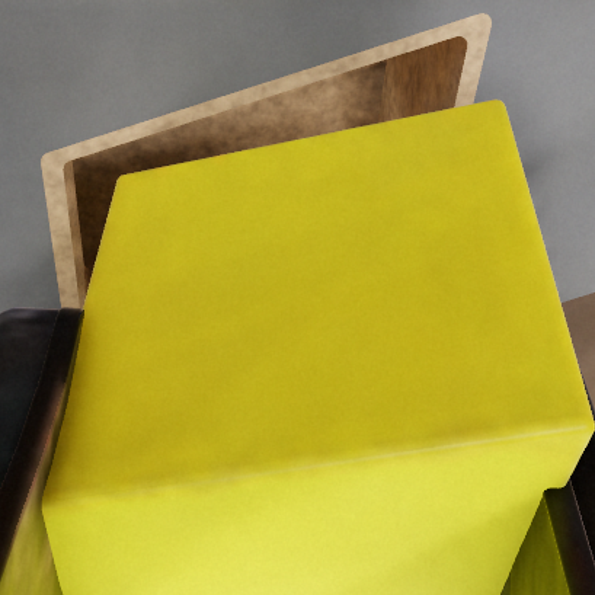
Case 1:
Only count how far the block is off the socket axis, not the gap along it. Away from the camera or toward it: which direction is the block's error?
Toward the camera.
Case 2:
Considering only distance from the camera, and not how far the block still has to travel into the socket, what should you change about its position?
Move it farther from the camera
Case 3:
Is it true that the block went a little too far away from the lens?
No
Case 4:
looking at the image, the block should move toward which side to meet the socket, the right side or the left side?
the left side
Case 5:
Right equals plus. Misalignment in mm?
3.2 mm
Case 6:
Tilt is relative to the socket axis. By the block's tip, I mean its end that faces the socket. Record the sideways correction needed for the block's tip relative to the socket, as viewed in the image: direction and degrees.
Left, 12°
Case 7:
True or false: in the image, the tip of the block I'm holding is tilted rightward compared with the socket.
True
